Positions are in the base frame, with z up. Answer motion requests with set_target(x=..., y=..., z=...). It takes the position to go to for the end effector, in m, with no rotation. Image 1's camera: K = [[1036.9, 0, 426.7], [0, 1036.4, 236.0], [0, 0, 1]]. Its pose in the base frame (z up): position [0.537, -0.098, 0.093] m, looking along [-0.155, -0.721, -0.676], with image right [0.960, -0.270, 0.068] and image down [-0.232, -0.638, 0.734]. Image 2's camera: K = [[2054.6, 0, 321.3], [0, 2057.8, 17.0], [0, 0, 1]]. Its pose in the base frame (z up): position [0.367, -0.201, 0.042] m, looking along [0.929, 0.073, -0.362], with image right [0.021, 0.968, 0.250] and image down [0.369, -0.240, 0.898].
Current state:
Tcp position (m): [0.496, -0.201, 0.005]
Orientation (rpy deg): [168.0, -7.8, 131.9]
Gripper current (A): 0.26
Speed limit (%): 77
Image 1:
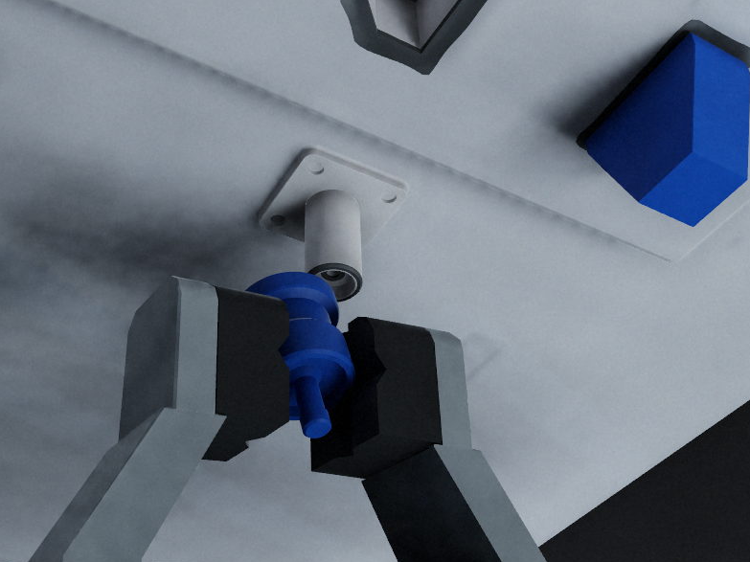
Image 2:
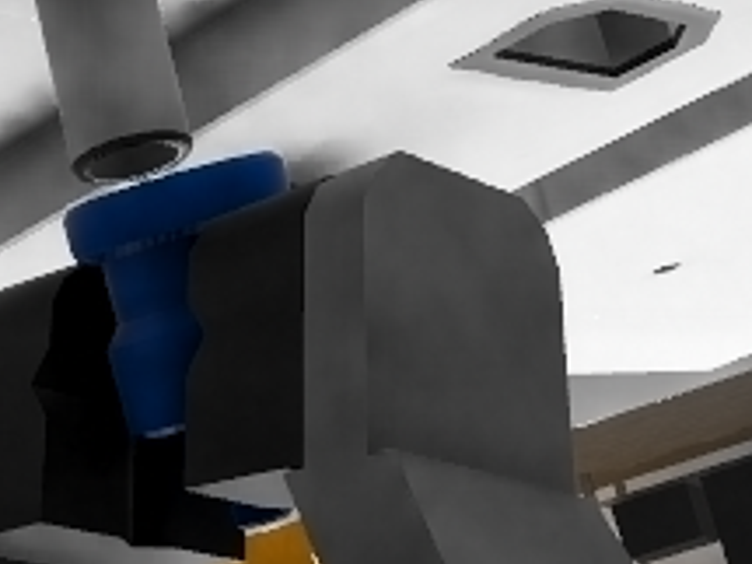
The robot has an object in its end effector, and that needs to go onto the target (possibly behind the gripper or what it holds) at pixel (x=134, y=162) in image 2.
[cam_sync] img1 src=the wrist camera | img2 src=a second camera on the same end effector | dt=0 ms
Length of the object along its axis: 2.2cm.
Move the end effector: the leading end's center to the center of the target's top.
set_target(x=0.502, y=-0.203, z=0.001)
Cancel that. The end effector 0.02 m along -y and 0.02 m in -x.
set_target(x=0.476, y=-0.221, z=0.005)
